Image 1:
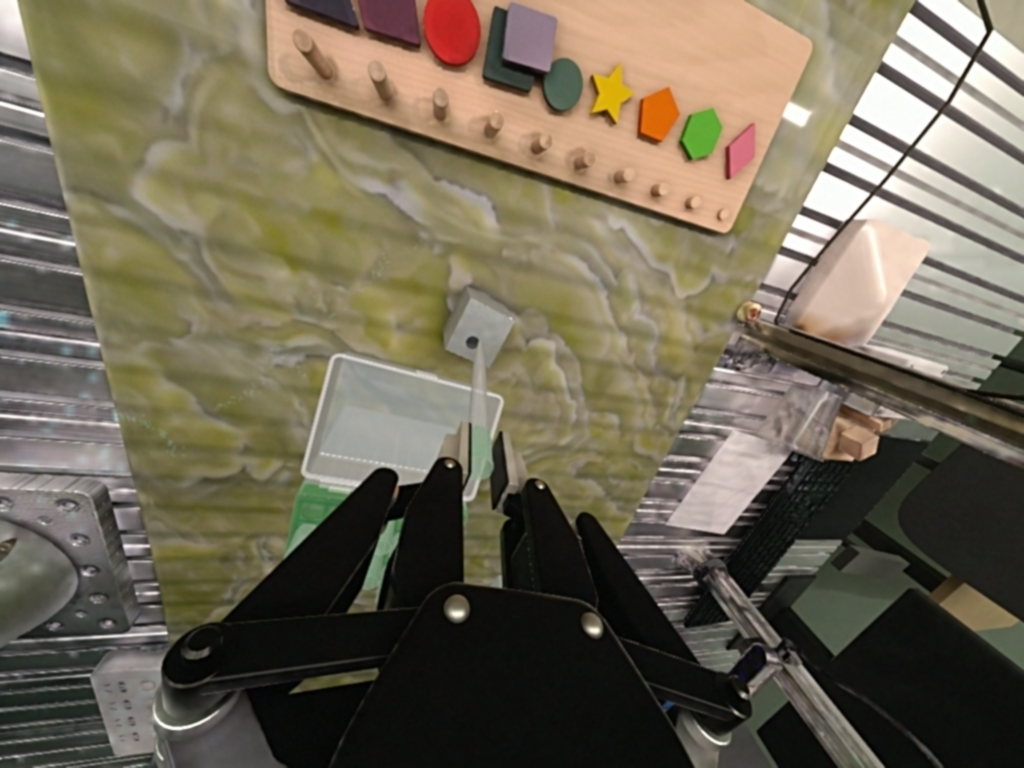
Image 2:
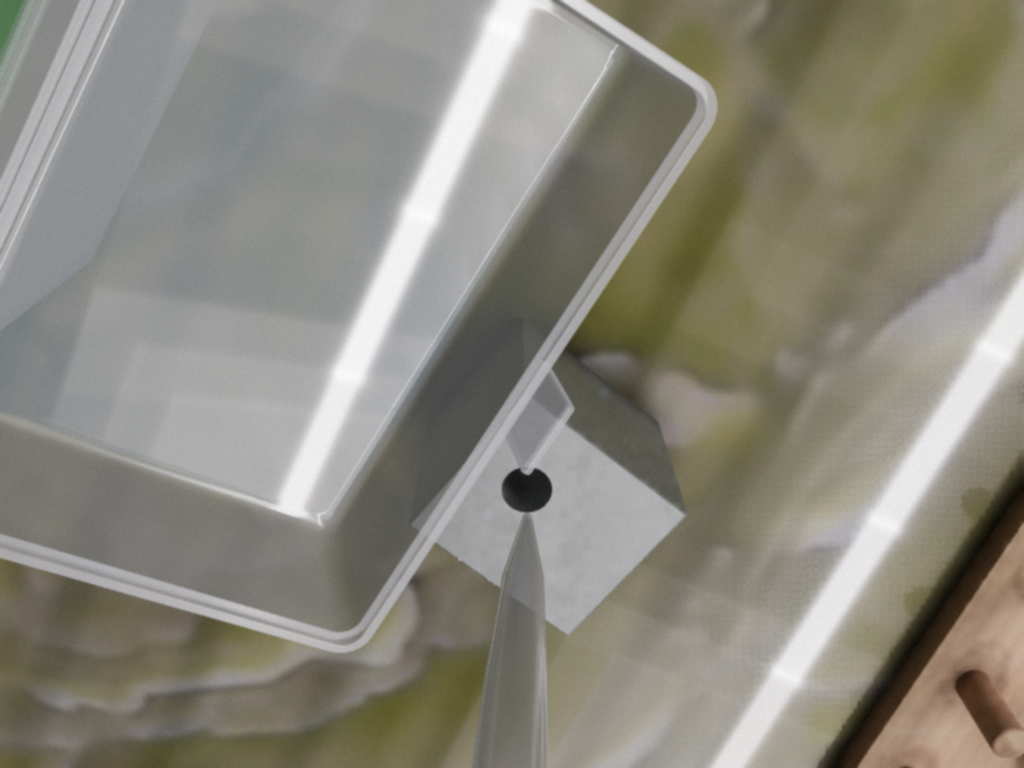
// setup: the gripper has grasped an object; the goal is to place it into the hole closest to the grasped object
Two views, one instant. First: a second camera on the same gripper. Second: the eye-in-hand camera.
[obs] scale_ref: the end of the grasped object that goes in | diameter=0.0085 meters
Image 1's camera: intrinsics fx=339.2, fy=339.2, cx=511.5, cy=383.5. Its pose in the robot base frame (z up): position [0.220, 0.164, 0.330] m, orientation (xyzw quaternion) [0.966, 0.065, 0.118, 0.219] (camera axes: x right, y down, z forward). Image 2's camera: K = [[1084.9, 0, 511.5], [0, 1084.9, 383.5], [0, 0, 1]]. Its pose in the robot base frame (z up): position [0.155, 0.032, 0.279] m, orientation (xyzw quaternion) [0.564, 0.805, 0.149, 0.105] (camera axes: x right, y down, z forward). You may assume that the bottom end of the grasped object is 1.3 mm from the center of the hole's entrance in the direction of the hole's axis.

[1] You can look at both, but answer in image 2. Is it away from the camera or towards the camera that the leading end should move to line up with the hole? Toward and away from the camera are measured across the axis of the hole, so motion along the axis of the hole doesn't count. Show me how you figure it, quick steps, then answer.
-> Image 2: leading end at [527, 516], hole at [526, 489]
Image 1: leading end at [479, 341], hole at [472, 342]
Let g be the gap along the axis, d the offset away from image 2's camera, and s the offset to the right in image 2
s ≈ -0.1 mm
In image 2 it looks 6.1 mm out along the axis: 0.45 g + 0.89 d = 6.1
In image 1 it looks 6.1 mm across the axis (right is positive): 1.0 d + 0.03 s = 6.1
Solving: g = 1.5 mm, d = 6.1 mm
=> towards

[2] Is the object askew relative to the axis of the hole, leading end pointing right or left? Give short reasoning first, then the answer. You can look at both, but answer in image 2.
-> Leading end at [527, 516]
50 mm back along its center line: [520, 610]
If it were straight, that would be at [530, 642]
The difference has a component of 8.8 px left
At about 5.38 px/mm, that's 8.8 / 5.38 = 1.6 mm
Its tail end leans asin(1.6 / 50) = 2° that way, so its leading end points right
=> right

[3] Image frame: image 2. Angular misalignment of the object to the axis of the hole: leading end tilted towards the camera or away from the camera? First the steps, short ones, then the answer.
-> Leading end at [527, 516]
50 mm back along its center line: [520, 610]
If it were straight, that would be at [530, 642]
The difference has a component of 30.8 px towards the camera
At about 4.59 px/mm, that's 30.8 / 4.59 = 6.7 mm
Its tail end leans asin(6.7 / 50) = 8° that way, so its leading end points away from the camera
=> away
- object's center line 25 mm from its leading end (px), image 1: [479, 353]
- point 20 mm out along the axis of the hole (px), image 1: [475, 350]
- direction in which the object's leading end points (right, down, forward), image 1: [-0.08, -0.50, 0.86]
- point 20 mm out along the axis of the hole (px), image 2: [527, 532]
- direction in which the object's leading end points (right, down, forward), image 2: [0.04, -0.23, 0.97]
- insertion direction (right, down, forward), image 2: [0.00, -0.36, 0.93]
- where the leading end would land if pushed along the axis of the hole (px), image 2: [527, 513]
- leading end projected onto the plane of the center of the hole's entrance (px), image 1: [479, 340]
